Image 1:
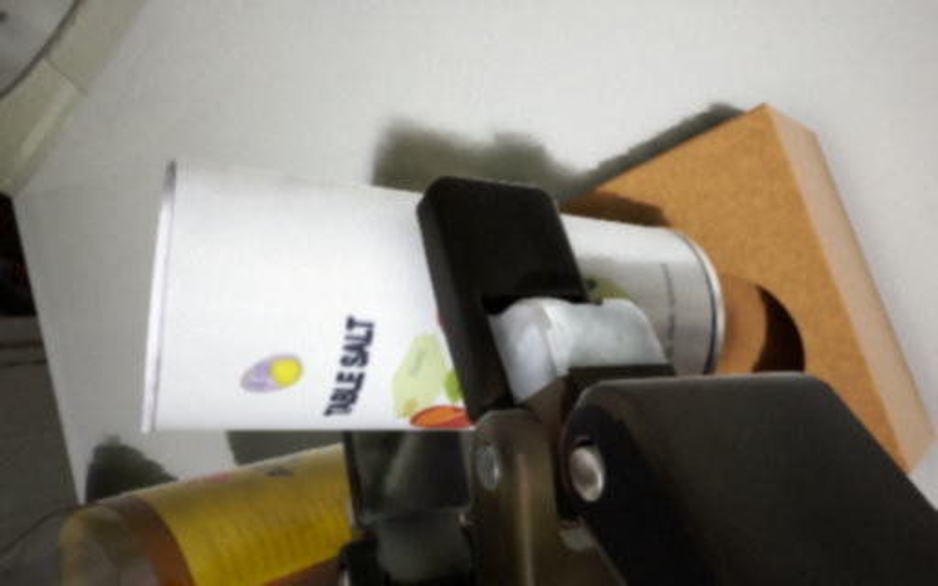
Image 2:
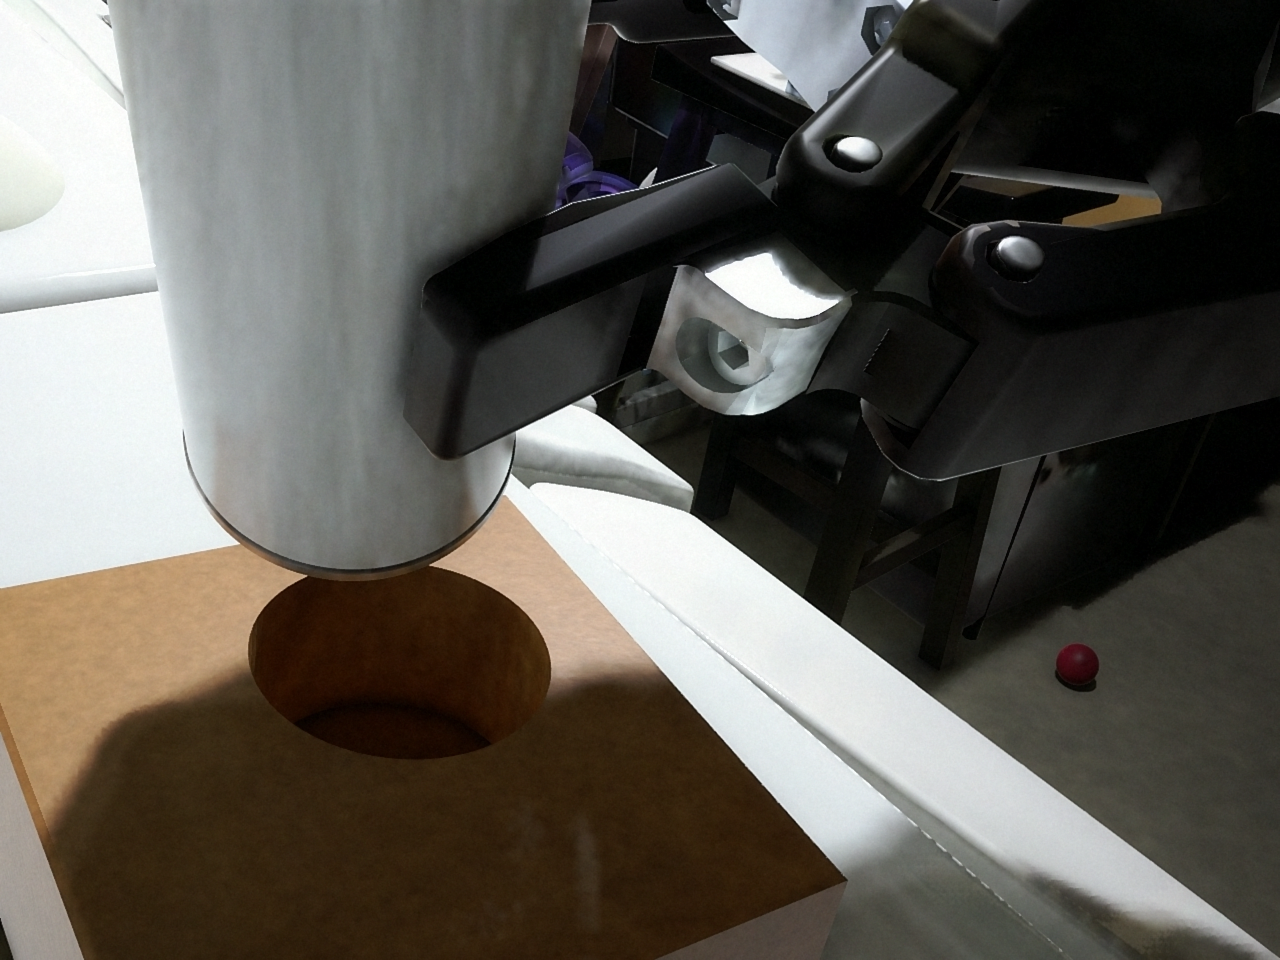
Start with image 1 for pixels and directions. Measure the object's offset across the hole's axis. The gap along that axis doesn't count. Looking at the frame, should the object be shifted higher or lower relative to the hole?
Lower
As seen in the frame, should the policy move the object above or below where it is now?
Below
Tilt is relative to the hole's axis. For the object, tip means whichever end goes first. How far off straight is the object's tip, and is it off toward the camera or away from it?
24.6°, toward the camera
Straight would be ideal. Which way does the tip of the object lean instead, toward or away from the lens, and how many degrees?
Toward the lens, 24.6°
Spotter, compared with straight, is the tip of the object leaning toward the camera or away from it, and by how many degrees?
Toward the camera, 24.6°
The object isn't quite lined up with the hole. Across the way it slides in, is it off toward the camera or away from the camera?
toward
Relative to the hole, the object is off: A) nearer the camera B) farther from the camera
A
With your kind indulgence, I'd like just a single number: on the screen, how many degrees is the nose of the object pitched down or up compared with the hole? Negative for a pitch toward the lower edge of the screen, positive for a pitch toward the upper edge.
-11.3°
